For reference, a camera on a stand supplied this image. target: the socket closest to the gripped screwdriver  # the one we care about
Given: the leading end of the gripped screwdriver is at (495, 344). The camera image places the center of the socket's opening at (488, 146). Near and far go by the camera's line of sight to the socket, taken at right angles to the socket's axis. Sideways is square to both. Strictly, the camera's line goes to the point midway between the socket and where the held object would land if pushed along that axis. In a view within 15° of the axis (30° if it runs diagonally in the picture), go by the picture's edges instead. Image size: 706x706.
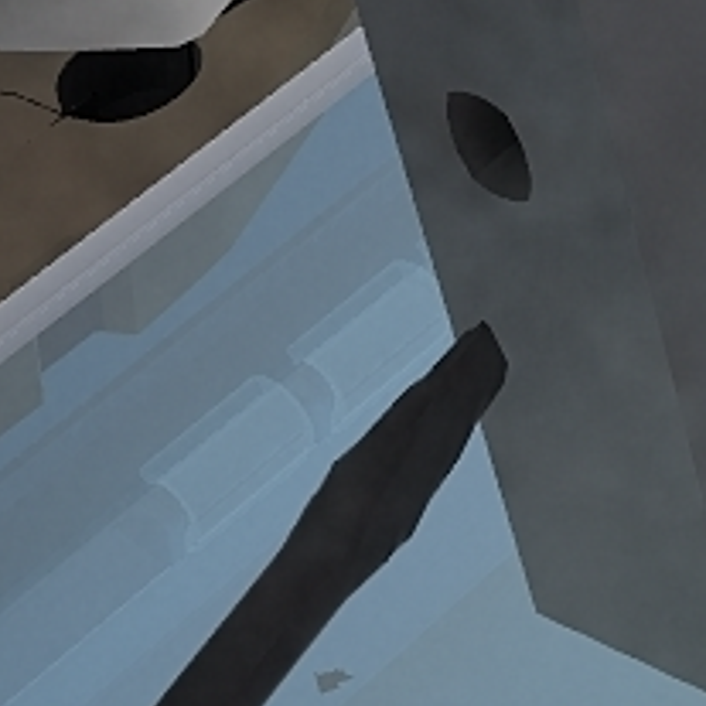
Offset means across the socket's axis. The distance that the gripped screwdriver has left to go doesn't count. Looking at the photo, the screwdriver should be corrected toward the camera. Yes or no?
Yes

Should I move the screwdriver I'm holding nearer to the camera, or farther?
I should move it nearer.

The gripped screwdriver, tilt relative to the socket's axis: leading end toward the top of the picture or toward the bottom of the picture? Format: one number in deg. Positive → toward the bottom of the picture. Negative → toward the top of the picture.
-9

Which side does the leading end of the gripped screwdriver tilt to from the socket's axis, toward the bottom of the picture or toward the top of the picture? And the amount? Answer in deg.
9° up

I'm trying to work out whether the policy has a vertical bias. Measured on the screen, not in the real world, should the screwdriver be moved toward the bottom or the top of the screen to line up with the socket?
Top

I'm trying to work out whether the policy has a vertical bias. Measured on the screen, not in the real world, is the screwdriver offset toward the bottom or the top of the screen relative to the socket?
Bottom

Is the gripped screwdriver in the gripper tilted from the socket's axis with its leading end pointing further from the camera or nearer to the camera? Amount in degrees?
5° nearer

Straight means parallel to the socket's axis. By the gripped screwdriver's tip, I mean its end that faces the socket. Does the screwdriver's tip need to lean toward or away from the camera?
It needs to lean away from the camera.

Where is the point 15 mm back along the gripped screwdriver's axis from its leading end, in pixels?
(326, 557)

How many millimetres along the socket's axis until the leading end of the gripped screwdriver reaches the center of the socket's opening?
4.7 mm

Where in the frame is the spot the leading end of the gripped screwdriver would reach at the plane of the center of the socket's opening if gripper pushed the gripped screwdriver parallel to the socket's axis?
(554, 291)
